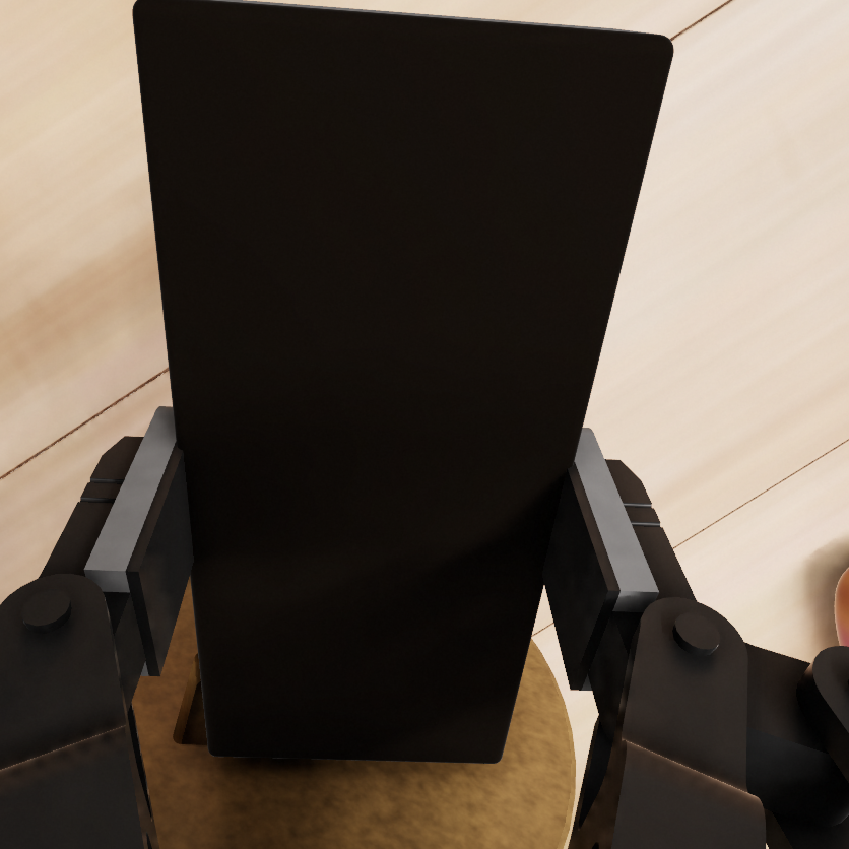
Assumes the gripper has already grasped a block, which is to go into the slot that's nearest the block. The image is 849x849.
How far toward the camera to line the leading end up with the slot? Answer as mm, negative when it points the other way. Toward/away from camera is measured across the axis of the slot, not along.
-6
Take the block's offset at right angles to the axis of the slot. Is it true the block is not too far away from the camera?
Yes
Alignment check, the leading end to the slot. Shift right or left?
Left
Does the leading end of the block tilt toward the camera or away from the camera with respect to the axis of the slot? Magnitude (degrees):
Toward, 1 degree
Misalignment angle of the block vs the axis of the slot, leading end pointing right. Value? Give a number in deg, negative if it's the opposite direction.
2
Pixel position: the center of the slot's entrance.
[322, 701]
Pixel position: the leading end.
[357, 716]
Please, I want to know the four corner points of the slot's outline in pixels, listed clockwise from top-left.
[196, 650], [453, 665], [463, 758], [170, 743]
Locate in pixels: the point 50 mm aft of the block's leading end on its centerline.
[369, 544]
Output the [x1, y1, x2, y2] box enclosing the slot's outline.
[170, 650, 463, 758]
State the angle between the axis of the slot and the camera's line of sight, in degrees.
35 degrees
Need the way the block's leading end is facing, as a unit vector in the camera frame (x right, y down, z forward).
[-0.07, 0.86, 0.50]
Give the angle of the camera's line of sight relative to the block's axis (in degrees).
35 degrees
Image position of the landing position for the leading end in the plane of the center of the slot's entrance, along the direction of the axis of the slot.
[355, 729]
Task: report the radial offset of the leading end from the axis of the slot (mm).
10 mm
